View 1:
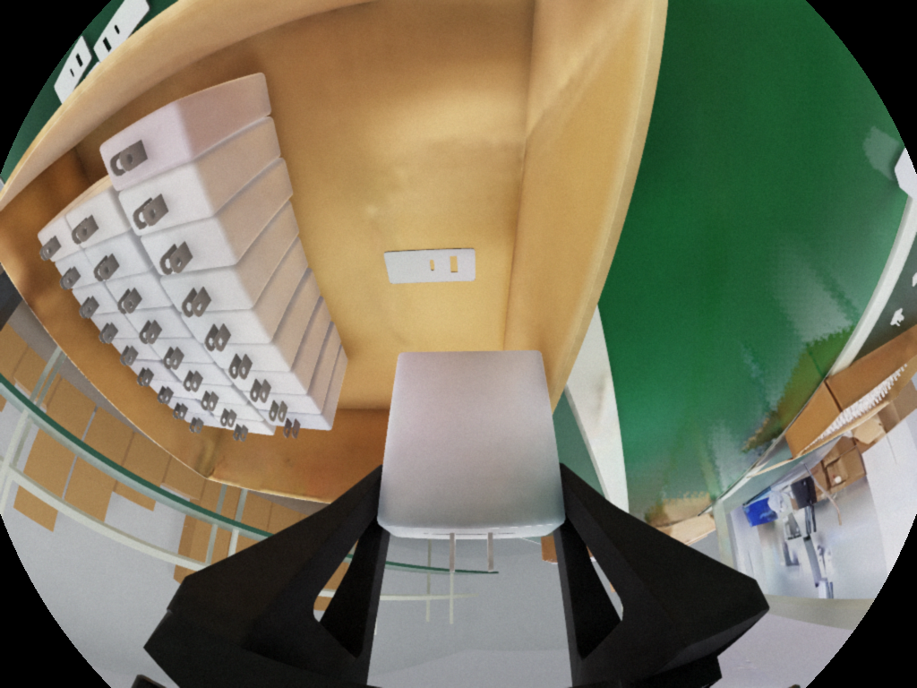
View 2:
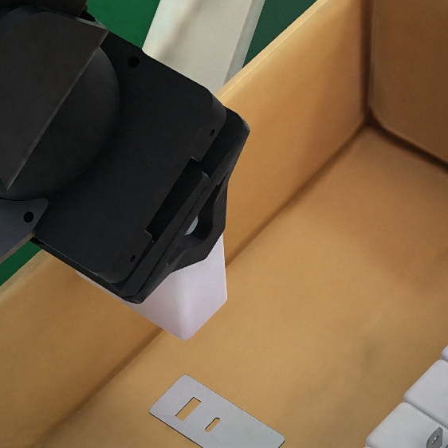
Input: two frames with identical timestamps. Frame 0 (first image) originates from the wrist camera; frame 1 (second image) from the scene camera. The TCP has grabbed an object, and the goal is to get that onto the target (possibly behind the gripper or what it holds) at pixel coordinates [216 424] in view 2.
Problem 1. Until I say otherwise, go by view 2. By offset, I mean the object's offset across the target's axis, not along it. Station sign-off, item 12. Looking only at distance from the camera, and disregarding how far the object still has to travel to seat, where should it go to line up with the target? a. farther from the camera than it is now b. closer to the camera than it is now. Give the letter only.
b
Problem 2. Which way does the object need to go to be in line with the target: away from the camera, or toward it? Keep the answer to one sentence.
It needs to go toward the camera.
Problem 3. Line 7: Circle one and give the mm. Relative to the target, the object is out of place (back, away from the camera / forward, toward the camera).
Back, away from the camera, 11 mm
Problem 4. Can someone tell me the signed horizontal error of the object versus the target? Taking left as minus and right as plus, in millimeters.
-20 mm
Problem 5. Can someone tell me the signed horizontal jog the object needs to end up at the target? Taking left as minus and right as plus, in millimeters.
+20 mm
